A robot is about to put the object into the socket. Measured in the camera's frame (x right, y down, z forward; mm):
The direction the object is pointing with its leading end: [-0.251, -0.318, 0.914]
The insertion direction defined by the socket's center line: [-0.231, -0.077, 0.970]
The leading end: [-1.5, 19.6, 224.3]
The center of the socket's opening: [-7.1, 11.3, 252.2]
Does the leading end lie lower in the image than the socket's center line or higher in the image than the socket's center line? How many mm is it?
Lower, 6.1 mm
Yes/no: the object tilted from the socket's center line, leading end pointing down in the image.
No
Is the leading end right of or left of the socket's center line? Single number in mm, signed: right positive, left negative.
-1.1
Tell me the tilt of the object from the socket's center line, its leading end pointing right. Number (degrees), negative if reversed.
-1.5
